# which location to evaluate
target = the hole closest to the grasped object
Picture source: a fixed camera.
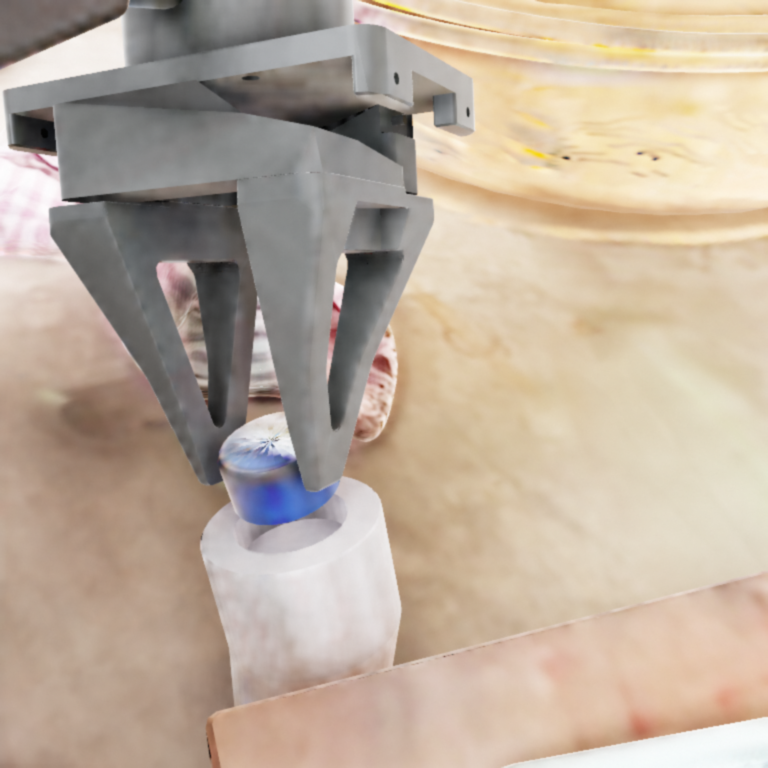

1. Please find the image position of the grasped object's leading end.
[286, 488]
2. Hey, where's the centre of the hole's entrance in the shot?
[290, 520]
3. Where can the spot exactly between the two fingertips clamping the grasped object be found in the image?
[270, 484]
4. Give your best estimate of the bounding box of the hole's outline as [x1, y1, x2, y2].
[233, 490, 347, 553]
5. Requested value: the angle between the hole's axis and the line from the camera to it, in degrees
60.1°
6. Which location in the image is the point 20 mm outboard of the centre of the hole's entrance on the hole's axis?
[275, 454]
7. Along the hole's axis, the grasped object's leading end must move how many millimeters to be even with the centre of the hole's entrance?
6 mm
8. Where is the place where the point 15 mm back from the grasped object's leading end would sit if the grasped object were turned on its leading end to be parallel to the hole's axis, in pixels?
[275, 440]
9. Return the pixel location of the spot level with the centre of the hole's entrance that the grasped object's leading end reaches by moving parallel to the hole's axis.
[291, 508]
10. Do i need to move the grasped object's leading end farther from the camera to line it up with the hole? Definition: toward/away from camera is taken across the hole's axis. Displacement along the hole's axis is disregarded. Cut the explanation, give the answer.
no
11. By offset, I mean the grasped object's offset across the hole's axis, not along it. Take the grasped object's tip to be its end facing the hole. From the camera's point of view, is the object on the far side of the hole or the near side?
The far side
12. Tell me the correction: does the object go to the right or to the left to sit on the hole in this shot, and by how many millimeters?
To the left, 1 millimeter
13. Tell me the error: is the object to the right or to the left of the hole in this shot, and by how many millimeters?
To the right, 1 millimeter
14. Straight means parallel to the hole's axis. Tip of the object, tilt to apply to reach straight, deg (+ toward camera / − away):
6.2°
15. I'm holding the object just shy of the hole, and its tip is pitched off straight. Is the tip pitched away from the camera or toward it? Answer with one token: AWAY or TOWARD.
AWAY
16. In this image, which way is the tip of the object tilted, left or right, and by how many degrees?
Right, 4.8 degrees
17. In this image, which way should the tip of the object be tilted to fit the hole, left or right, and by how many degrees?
Left, 4.8 degrees
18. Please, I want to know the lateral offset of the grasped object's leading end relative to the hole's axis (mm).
6 mm
